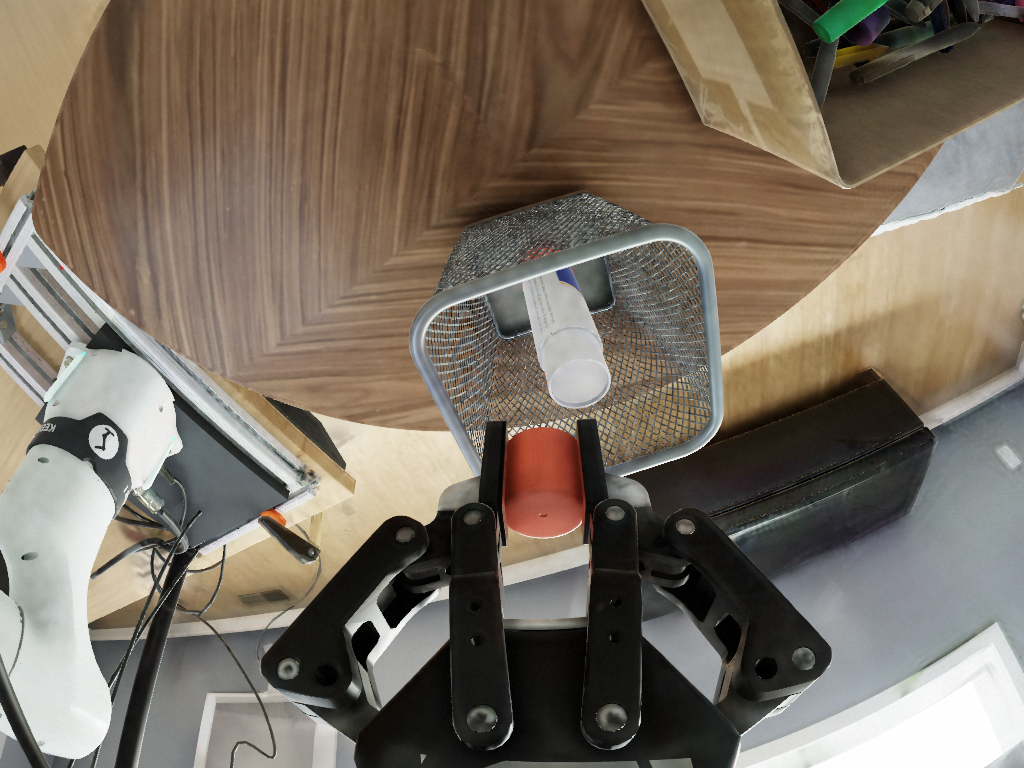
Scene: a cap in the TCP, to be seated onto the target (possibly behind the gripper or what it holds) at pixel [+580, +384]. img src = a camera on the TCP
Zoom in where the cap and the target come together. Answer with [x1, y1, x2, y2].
[410, 290, 660, 540]
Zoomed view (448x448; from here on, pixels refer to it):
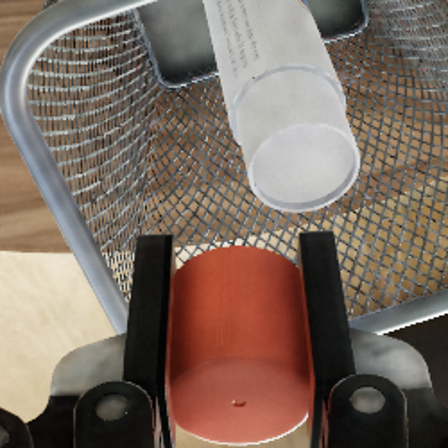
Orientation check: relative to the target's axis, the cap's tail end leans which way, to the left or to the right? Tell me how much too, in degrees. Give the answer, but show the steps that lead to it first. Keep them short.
Leading end at (237, 295)
20 mm back along its center line: (239, 377)
If it were straight, that would be at (252, 376)
The difference has a component of 12.8 px to the left
At about 5.7 px/mm, that's 12.8 / 5.7 = 2.2 mm
Its tail end leans asin(2.2 / 20) = 6° that way, so its leading end points to the right
Final answer: 6 degrees left
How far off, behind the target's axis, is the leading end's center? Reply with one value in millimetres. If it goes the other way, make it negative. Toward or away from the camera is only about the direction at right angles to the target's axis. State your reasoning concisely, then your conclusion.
Leading end at (237, 295), target at (304, 169)
Gap along the axis ≈ 21.7 mm
Pushed straight on, it lands at (224, 220)
Its miss has a component of 31.5 px away from the viewer
Scale that way ≈ 3.7 px/mm
Offset = 31.5 / 3.7 = 8.5 mm
Final answer: 8.5
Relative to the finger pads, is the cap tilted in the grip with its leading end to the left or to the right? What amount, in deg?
0 degrees
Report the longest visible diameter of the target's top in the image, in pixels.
113
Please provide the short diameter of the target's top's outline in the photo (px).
87
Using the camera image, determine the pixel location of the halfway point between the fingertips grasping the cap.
(237, 270)
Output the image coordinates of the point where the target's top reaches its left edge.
(248, 182)
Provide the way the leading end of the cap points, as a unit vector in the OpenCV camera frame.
[0.03, -0.62, 0.79]
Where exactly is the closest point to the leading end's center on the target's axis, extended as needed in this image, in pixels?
(326, 242)
